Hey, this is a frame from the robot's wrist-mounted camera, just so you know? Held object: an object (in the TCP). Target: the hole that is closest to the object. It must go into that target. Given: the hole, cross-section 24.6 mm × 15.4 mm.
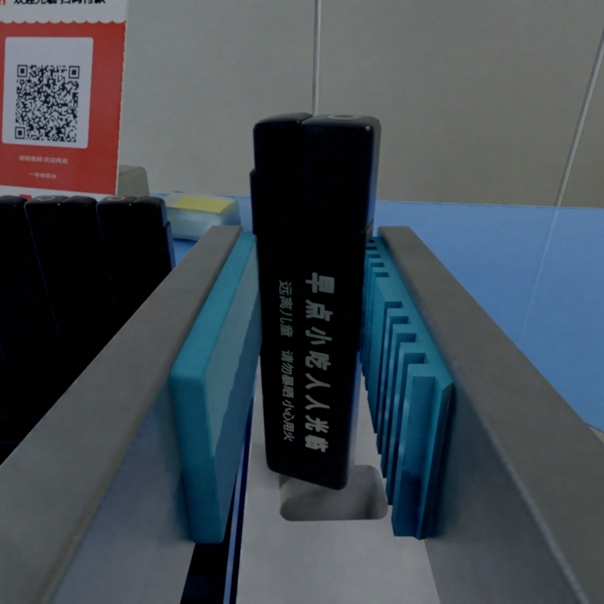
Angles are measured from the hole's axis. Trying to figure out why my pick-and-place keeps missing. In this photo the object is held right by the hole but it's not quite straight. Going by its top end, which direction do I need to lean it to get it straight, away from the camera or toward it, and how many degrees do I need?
Away from the camera, 2°
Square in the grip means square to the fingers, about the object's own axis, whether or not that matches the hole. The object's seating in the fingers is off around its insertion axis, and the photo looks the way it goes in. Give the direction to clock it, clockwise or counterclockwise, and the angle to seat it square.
counterclockwise, 19°
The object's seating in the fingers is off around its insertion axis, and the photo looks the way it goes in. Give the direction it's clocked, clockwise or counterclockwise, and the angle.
clockwise, 19°
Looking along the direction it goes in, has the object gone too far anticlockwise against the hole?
No
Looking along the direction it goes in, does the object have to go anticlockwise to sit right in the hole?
Yes
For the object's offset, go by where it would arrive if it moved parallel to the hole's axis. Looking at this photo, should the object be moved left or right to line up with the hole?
It should be moved right.
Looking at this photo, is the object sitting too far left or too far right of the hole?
It's sitting too far left.
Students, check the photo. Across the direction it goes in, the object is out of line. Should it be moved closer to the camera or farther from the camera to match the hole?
Closer
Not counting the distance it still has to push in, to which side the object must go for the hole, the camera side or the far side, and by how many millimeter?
To the camera side, 5.3 mm.
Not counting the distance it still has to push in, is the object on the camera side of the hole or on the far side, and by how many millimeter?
On the far side, 5.3 mm.
